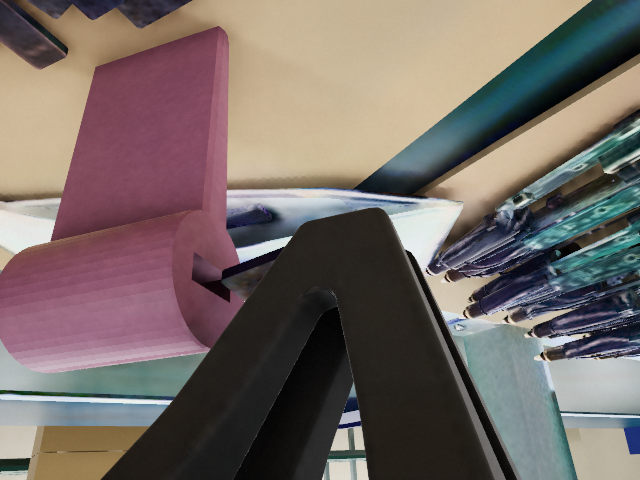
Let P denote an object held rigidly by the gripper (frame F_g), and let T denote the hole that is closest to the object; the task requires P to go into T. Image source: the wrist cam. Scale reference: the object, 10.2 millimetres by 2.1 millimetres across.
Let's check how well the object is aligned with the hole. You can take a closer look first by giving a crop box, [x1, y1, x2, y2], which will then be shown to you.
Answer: [170, 200, 320, 350]
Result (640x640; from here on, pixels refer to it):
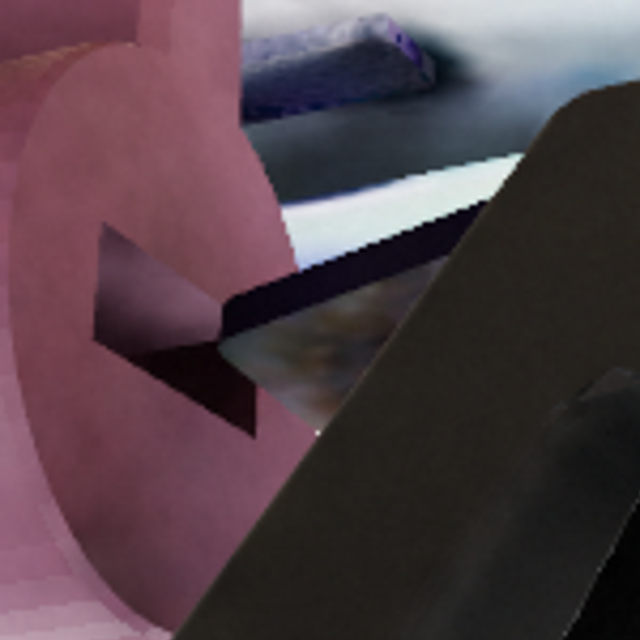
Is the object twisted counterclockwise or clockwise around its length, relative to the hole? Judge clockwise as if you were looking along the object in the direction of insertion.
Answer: Clockwise
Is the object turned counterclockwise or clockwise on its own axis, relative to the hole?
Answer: Clockwise
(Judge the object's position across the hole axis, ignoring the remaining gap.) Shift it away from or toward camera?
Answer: Toward
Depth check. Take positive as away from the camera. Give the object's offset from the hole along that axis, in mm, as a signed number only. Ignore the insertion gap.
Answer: +2.4
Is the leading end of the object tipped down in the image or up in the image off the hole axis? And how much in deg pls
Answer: Down, 9°
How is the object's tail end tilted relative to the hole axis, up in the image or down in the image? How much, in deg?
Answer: Up, 9°
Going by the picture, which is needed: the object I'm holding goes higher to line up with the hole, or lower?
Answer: higher
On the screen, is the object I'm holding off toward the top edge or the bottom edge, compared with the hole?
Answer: bottom
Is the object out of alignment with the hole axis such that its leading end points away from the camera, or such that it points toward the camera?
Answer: Away
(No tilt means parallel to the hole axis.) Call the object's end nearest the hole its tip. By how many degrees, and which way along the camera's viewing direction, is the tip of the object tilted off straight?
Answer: 6° away from the camera
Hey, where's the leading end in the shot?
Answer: [285, 384]
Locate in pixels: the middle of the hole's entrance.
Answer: [182, 335]
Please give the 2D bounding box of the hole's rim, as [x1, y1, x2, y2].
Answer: [92, 219, 260, 439]
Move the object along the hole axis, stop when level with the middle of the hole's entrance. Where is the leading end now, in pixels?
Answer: [220, 395]
